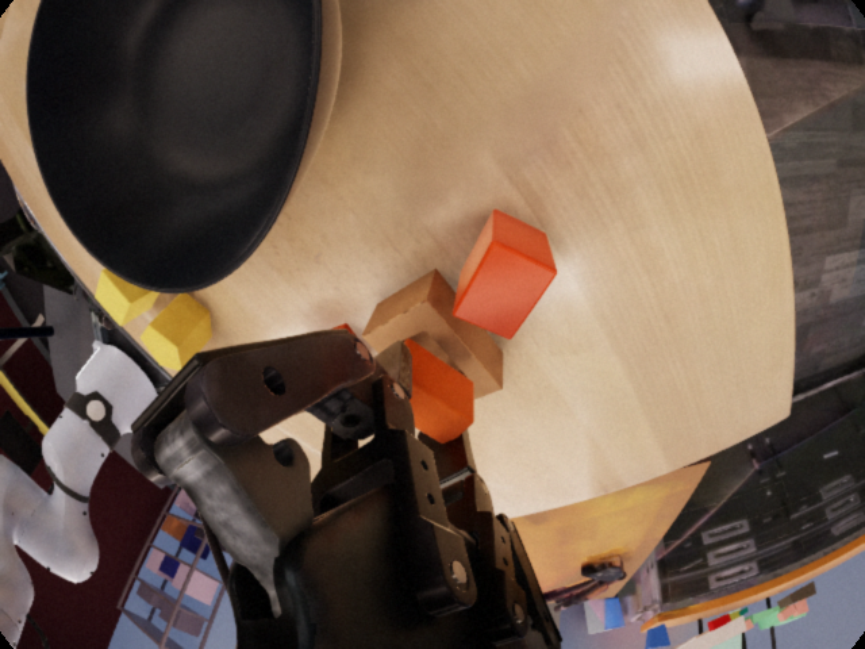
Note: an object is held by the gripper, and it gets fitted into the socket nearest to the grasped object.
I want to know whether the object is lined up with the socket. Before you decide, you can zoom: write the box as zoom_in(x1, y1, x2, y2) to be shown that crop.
zoom_in(300, 230, 550, 480)
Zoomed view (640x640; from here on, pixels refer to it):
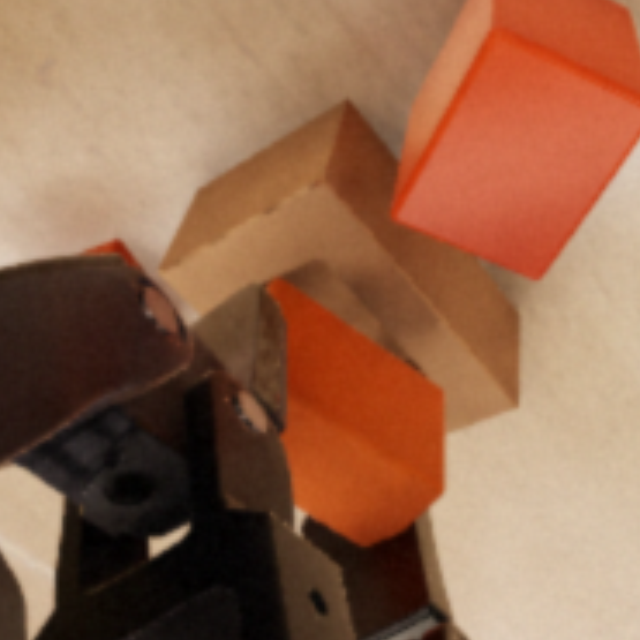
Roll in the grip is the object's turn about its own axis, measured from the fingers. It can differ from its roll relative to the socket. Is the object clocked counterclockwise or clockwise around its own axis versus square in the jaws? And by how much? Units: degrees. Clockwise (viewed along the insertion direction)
Counterclockwise, 20 degrees
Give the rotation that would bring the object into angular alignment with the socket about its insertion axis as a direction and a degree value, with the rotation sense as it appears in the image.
clockwise 17 deg
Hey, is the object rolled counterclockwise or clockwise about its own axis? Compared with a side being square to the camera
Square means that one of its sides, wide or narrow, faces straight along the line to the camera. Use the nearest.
Clockwise
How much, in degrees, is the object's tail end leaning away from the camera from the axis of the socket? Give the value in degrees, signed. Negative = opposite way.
-12
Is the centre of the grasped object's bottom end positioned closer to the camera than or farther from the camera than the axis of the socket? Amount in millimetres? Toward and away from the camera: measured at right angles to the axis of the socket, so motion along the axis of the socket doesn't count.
Closer, 8.5 mm
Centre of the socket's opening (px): (336,353)
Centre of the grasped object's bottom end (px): (332,368)
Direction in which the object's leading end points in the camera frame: [0.10, -0.44, 0.89]
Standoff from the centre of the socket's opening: 12.3 mm
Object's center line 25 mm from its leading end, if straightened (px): (306,480)
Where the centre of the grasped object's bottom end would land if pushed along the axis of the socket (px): (342,321)
